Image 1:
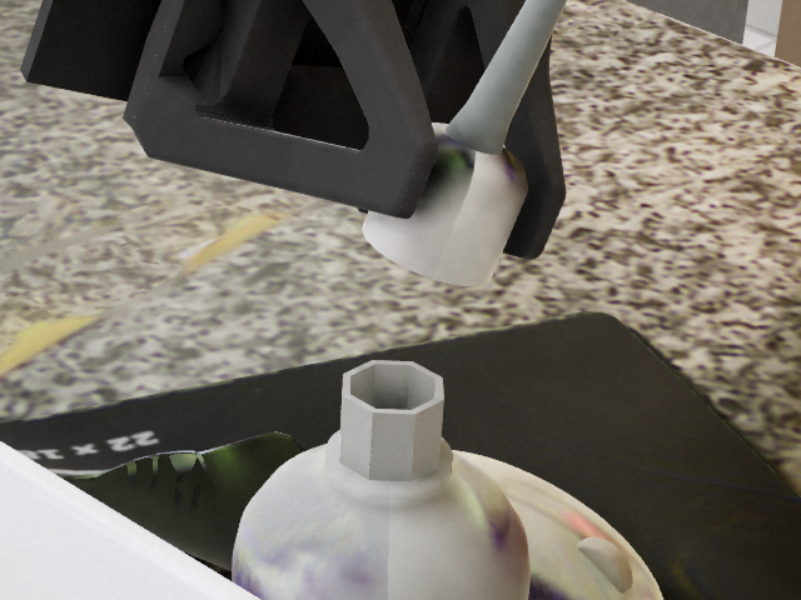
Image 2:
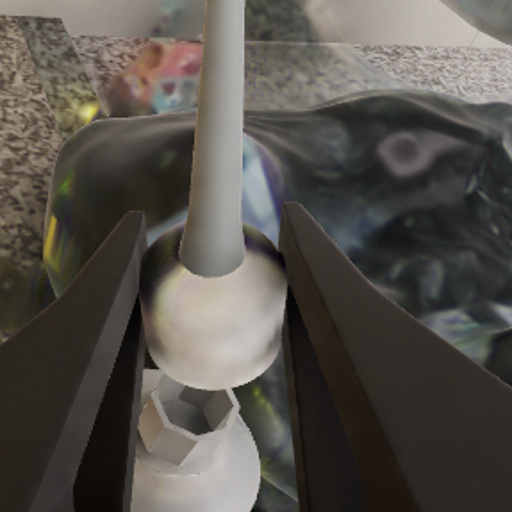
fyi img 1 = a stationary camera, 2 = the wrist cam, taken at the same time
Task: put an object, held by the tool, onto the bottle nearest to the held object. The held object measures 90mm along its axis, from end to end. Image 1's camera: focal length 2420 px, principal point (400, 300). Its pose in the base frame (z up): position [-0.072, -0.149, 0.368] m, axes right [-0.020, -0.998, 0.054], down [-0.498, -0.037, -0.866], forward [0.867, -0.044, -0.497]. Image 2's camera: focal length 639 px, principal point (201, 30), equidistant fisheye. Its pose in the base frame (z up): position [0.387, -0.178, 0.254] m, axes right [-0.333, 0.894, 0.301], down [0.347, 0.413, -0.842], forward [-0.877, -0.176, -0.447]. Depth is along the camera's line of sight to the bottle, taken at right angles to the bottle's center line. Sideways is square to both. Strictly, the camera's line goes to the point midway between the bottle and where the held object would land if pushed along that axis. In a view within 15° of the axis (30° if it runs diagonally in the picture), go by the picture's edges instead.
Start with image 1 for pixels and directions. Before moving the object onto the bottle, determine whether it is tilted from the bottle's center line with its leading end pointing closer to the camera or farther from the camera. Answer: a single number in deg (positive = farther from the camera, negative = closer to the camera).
-8
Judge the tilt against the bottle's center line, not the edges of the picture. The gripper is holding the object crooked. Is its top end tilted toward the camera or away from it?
away
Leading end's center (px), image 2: (213, 333)
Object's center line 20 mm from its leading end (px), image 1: (466, 153)
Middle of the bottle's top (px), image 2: (196, 401)
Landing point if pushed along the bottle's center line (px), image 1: (418, 381)
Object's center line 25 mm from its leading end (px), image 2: (212, 244)
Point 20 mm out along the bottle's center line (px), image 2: (227, 356)
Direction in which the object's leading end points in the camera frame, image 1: [-0.35, 0.87, 0.35]
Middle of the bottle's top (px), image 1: (393, 386)
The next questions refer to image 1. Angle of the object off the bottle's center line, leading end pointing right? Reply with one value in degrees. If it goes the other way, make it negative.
-17
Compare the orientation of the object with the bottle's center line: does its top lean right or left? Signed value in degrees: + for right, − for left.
17
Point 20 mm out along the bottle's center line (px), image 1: (398, 292)
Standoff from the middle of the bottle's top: 2.75 cm
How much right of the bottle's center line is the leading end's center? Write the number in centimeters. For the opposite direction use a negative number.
0.46
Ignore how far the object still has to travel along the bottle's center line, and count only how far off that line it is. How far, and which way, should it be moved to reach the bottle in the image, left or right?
4.6 mm left
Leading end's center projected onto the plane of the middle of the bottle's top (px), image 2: (173, 399)
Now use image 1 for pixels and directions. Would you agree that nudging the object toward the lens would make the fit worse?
No
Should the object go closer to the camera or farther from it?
Closer
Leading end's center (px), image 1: (427, 252)
